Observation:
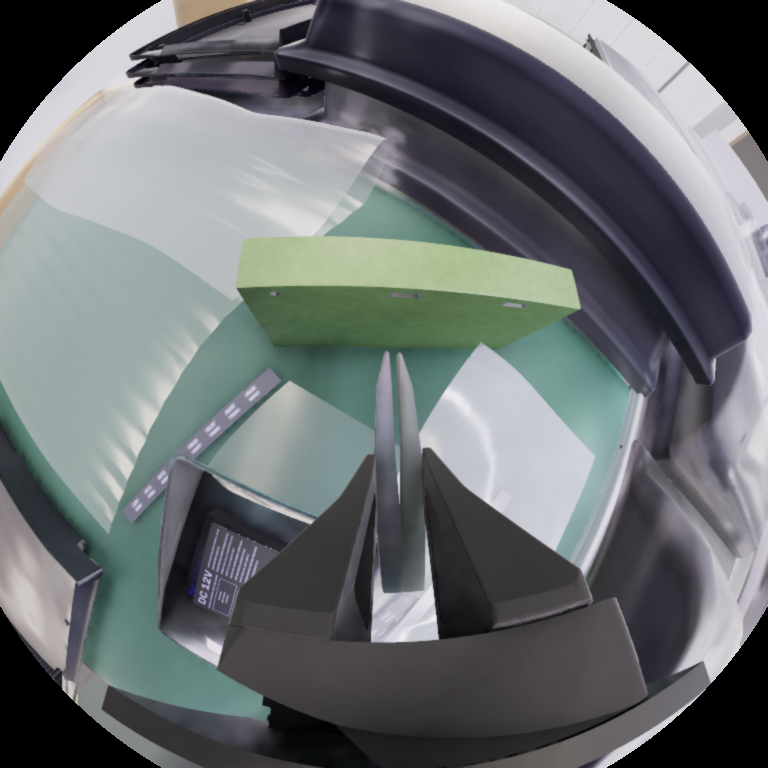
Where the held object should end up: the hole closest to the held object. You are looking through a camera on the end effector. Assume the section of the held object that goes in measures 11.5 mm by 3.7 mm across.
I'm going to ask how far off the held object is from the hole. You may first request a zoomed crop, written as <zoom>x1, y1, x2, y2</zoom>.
<zoom>260, 260, 470, 470</zoom>
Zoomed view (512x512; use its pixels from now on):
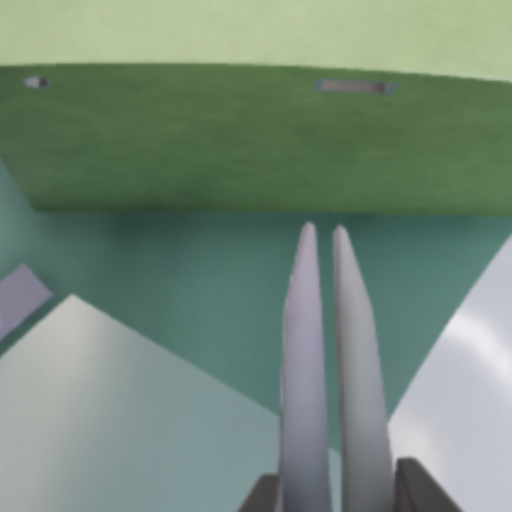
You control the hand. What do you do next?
Shift the held object 6.7 mm right. Then guide it straight in.
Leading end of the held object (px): x=323, y=222
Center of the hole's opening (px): x=355, y=86
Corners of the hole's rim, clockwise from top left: x=324, y=79, x=391, y=83, x=385, y=93, x=319, y=90
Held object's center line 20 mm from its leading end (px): x=328, y=340
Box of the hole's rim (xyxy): [319, 79, 391, 93]
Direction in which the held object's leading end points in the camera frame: [-0.04, -0.98, 0.17]
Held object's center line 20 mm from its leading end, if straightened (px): x=327, y=340
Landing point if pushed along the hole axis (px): x=317, y=88
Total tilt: 2.1°
